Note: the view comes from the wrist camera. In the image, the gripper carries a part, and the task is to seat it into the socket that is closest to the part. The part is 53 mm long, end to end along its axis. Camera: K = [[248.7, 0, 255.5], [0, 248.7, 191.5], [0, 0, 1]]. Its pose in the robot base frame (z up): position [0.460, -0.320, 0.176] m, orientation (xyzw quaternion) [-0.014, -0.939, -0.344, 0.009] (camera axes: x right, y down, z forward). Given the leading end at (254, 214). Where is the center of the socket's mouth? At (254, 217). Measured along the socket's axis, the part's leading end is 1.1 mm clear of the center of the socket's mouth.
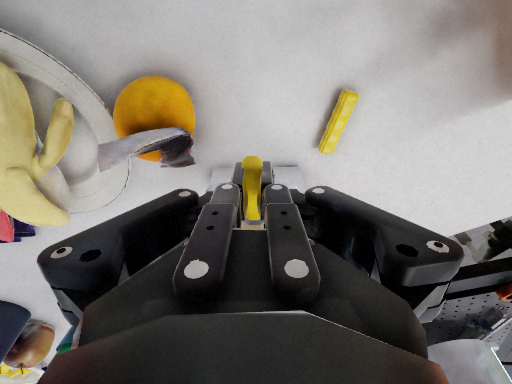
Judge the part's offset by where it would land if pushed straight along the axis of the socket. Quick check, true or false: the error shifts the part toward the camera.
False
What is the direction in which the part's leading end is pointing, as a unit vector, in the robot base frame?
[0.00, 0.99, -0.15]
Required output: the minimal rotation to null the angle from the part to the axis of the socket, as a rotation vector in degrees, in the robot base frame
[9, 0, 0]
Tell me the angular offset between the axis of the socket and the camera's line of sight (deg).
44°
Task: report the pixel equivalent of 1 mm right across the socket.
1.3
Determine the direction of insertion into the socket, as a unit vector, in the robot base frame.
[0.00, 1.00, 0.00]
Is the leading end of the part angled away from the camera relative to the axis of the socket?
Yes
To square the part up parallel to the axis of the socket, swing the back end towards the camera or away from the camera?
Away
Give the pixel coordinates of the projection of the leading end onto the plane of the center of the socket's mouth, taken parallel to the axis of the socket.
(254, 215)
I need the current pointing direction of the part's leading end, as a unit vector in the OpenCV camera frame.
[0.01, 0.66, 0.75]
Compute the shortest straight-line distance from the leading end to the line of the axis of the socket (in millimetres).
2.1 mm
